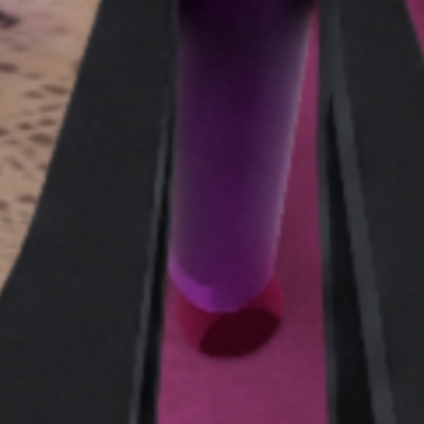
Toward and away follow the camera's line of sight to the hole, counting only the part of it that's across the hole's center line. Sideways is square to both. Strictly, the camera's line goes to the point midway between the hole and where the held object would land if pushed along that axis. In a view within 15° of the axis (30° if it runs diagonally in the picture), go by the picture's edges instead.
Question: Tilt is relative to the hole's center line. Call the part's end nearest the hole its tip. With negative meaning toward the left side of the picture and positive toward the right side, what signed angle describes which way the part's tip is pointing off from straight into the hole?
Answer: -9°
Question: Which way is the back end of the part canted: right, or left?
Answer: It's canted right.
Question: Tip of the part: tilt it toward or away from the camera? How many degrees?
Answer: Toward, 4°
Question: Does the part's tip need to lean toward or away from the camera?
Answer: It needs to lean toward the camera.
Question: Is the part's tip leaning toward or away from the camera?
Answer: It's leaning away from the camera.
